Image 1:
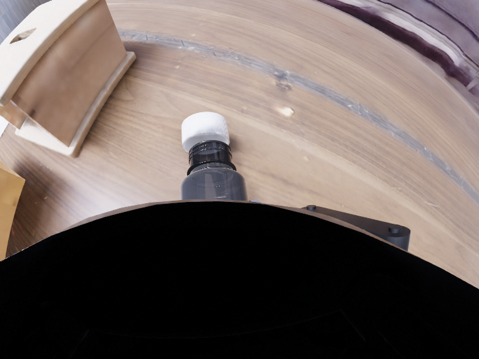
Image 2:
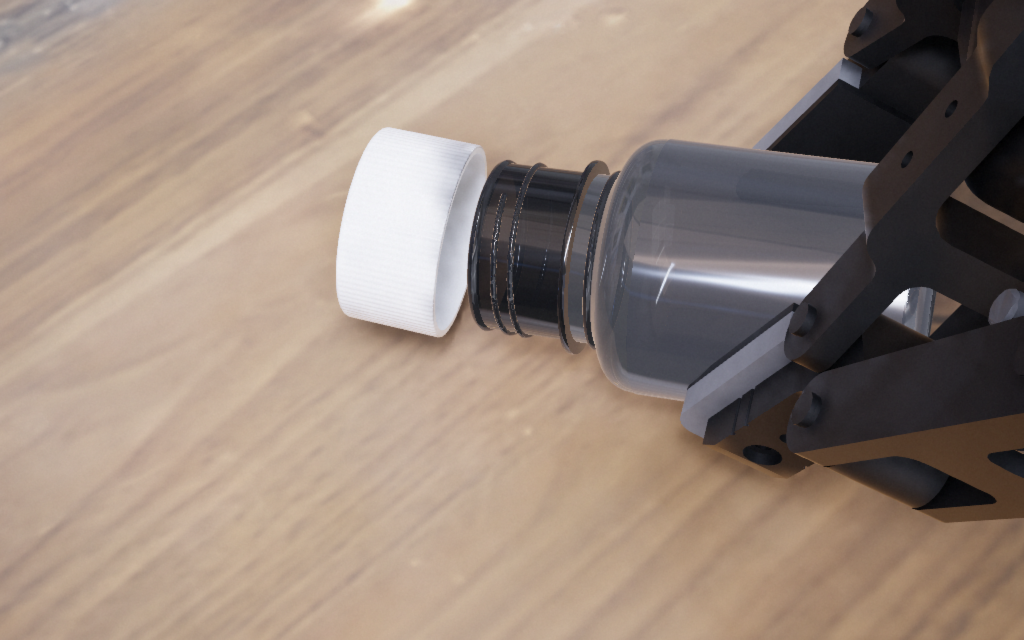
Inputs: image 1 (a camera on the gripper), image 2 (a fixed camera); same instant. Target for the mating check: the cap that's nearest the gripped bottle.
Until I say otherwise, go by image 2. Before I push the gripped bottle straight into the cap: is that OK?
No. Swing the gripped bottle's rear end 4 degrees down in the image and 7 degrees away from the camera, pivoting on its leading end. Shift the gripped bottle 0.6 mm down in the image and 3.1 mm towards the camera. Then slide it straight in.
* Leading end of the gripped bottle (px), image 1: x=209, y=152
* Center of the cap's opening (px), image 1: x=206, y=144
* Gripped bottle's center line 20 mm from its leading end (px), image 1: x=211, y=175
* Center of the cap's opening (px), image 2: x=460, y=241
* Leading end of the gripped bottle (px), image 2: x=493, y=245
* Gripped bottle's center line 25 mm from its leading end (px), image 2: x=622, y=262
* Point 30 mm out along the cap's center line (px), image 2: x=617, y=275
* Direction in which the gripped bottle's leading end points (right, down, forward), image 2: [-0.95, -0.14, 0.27]
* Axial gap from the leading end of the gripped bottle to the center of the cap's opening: 5.6 mm
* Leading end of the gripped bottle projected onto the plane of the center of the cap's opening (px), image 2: x=464, y=239
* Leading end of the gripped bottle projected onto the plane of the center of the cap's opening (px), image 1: x=209, y=145
